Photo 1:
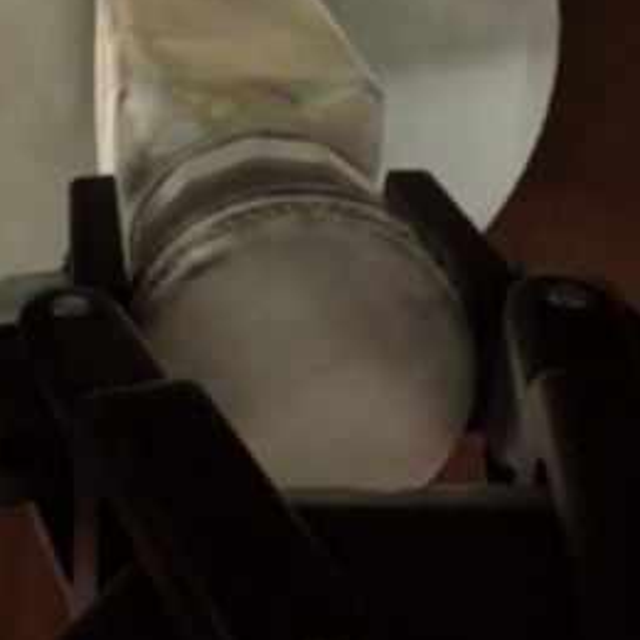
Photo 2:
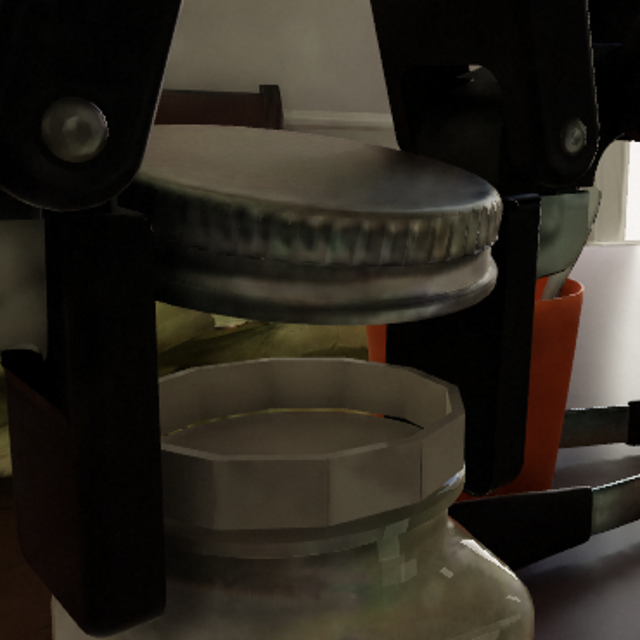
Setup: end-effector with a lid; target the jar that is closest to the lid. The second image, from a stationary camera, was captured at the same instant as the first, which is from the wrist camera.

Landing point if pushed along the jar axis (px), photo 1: (265, 281)
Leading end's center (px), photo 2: (292, 253)
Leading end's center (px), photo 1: (286, 348)
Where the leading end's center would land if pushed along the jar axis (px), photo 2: (293, 398)

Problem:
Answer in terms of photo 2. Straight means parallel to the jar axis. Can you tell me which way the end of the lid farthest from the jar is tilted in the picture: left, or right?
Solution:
Right

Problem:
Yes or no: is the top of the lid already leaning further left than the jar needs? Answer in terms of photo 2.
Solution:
no
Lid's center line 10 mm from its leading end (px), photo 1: (302, 384)
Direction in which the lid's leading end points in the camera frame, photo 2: [-0.16, 0.94, 0.29]
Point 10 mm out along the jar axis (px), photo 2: (292, 310)

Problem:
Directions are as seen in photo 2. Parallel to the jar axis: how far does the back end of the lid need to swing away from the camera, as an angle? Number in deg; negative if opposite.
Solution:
+9

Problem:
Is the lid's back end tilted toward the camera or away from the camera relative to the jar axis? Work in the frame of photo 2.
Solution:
Toward
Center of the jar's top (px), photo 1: (266, 279)
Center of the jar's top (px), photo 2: (293, 399)
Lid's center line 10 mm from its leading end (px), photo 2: (301, 163)
